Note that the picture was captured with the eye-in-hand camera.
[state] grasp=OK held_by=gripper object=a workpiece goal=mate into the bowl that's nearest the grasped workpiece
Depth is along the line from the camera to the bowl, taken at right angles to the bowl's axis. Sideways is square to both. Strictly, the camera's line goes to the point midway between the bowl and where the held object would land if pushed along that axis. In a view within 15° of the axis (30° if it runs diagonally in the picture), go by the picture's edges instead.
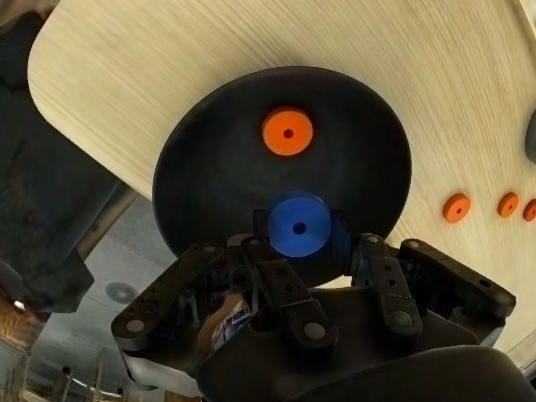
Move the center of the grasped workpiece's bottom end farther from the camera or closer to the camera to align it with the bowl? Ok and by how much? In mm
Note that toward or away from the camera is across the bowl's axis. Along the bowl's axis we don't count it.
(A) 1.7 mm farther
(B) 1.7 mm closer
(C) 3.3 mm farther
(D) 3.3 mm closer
A
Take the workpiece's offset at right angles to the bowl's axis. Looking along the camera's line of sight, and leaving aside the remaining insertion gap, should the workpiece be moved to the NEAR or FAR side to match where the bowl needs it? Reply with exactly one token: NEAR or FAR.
FAR
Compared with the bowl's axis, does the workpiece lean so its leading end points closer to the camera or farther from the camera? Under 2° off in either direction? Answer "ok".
Farther
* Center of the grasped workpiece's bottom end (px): (296, 220)
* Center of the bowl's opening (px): (291, 206)
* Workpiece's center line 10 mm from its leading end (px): (299, 228)
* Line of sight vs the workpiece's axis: 27°
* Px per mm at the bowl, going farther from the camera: 1.3
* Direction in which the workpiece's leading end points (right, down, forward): [-0.04, -0.37, 0.93]
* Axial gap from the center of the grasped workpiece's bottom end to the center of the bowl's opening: 16.3 mm
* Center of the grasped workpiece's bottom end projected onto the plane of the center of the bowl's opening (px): (290, 204)
